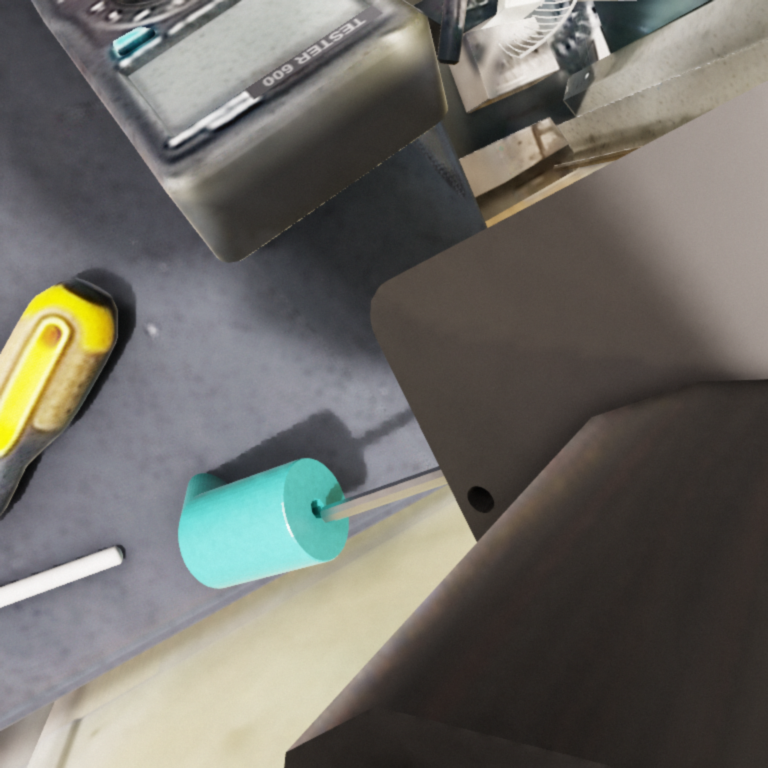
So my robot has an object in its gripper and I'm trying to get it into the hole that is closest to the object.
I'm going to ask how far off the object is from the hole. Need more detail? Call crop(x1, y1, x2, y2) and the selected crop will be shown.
crop(290, 460, 400, 570)
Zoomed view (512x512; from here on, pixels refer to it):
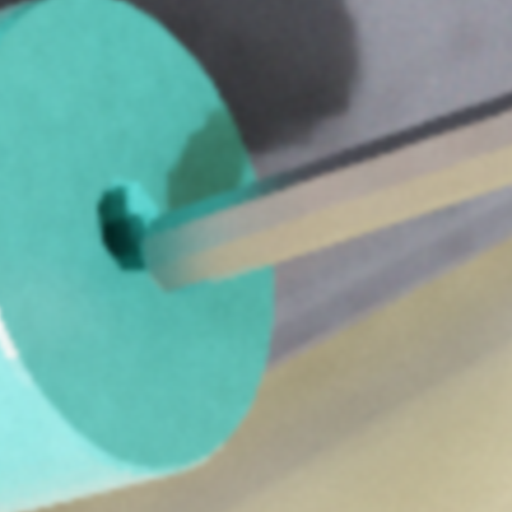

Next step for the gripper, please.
Swing the object's back end 2° down in the image and 2° toward the camera, pivoting on its leading end. Move the object 2.6 mm up in the image and 1.6 mm away from the camera. Then push it straight in.
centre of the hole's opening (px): (129, 225)
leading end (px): (157, 259)
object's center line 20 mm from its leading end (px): (420, 167)
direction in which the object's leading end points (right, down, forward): [-0.83, 0.36, 0.42]
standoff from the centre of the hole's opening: 2.5 mm
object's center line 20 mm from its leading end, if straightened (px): (418, 182)
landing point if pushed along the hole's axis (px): (126, 268)
